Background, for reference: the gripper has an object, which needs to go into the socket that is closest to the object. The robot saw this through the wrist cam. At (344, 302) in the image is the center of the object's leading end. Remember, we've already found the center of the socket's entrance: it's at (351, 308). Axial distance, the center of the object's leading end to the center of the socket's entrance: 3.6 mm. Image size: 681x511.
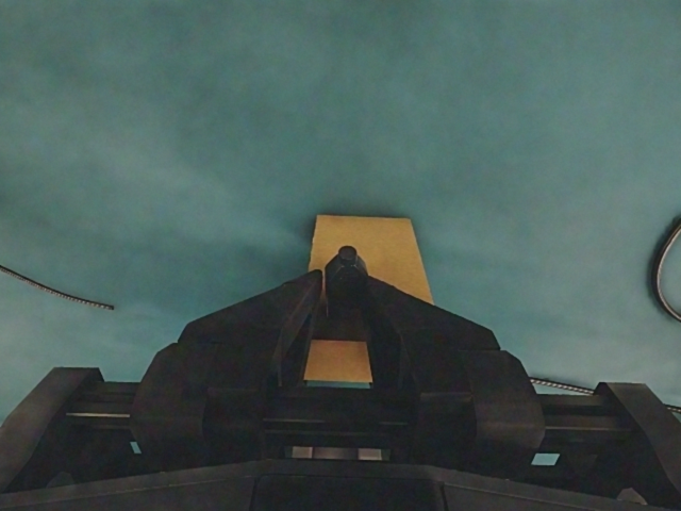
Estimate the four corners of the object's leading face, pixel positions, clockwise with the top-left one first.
(325, 295), (361, 291), (365, 308), (327, 313)
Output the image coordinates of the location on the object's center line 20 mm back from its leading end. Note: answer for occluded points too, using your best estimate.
(346, 275)
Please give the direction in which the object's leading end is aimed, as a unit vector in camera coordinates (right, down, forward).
[-0.02, 0.66, 0.75]
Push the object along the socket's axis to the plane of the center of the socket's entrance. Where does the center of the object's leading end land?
(344, 307)
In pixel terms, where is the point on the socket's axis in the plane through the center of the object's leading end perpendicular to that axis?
(351, 302)
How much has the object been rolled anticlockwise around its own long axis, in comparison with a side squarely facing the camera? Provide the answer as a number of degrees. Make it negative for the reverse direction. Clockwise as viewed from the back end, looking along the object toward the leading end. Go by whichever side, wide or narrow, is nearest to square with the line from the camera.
11.9
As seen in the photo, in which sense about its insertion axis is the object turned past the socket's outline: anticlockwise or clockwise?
anticlockwise
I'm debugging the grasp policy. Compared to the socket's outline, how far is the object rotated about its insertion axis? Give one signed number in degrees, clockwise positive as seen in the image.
-10.6°
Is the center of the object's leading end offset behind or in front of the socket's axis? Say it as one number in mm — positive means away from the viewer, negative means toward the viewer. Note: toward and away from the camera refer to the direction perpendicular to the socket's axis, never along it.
0
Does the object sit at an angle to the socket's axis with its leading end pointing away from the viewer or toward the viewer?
Away
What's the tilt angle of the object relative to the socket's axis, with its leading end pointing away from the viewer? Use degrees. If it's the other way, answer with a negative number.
13.4
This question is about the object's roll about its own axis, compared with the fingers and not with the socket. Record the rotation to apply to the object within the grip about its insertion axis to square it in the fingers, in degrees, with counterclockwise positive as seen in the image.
-10.1°
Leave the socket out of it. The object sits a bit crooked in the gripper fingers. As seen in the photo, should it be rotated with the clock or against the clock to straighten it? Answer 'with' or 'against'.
with
